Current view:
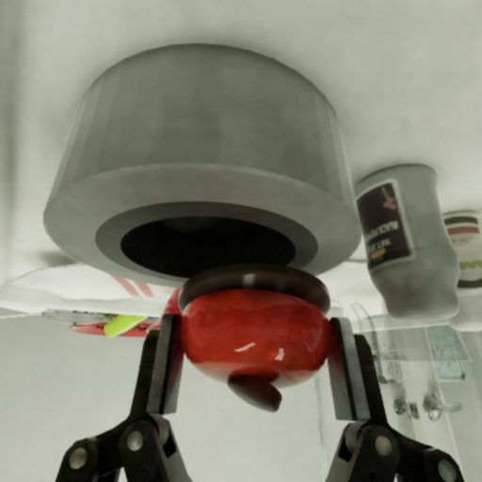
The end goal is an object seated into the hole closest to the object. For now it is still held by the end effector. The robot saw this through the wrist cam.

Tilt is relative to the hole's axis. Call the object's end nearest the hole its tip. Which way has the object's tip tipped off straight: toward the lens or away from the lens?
Away from the lens, by 13°.
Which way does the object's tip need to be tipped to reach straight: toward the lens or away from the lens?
Toward the lens, by 13°.
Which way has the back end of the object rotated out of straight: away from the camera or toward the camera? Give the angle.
Toward the camera, 13°
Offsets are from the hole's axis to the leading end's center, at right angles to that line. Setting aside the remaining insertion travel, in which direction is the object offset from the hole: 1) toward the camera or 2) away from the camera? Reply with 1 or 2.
2
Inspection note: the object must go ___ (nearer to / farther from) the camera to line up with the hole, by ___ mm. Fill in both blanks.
Nearer to, 20 mm
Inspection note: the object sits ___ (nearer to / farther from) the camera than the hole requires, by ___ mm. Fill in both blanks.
Farther from, 20 mm
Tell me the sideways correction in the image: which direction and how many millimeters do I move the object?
Left, 20 mm
